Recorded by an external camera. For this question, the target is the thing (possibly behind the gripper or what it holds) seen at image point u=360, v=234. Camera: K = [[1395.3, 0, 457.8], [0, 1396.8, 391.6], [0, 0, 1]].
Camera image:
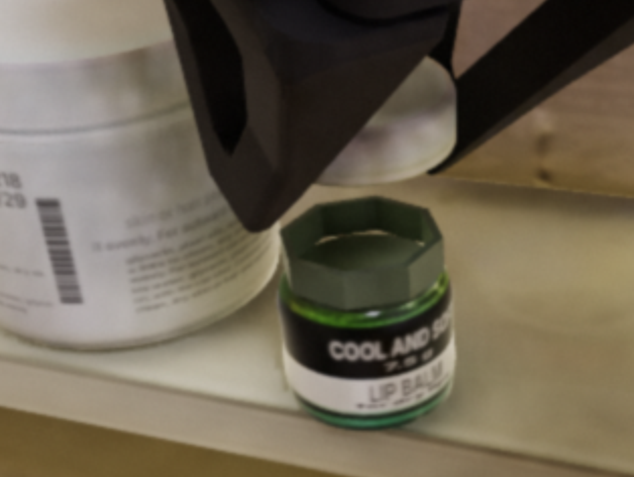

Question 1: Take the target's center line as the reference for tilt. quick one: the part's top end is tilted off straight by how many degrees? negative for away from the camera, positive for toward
+3°
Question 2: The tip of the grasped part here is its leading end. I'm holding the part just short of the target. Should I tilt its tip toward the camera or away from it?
Toward the camera.
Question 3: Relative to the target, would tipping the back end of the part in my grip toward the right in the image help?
No
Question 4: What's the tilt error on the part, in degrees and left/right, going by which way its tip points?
2° left
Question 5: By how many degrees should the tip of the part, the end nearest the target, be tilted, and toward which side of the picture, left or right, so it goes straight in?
2° to the right
